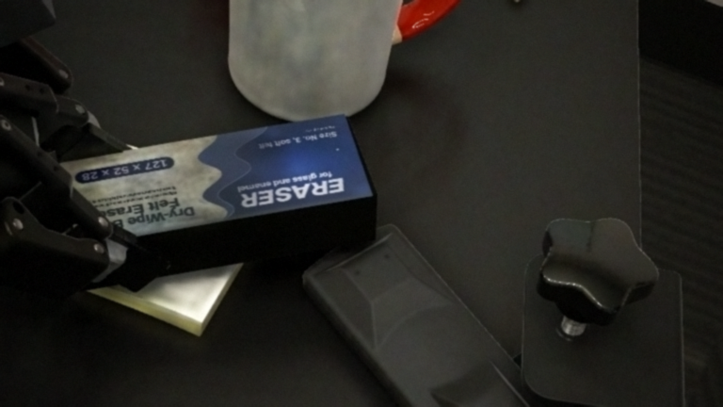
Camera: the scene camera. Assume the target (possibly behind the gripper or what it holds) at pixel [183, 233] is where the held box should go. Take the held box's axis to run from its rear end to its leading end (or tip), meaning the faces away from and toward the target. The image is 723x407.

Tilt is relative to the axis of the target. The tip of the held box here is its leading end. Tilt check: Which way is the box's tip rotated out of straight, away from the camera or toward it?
The tip is rotated 3° toward the camera.
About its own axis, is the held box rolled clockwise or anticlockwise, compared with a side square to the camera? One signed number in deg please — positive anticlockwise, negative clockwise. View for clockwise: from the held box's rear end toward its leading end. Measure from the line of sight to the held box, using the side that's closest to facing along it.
7
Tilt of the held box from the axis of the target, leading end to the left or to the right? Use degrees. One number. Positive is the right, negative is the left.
6
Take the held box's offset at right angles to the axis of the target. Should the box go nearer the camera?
Yes
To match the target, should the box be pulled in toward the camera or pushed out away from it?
Pulled in
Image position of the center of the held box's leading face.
x=216, y=221
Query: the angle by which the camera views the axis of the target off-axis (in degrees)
40
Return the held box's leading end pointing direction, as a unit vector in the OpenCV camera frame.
[0.01, 0.70, 0.72]
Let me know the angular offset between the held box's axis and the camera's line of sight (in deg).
44
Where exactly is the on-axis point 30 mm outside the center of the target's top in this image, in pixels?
x=186, y=187
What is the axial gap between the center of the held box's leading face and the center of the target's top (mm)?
8
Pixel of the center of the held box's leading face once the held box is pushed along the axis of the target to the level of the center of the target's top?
x=215, y=234
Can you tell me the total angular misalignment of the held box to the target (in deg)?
7
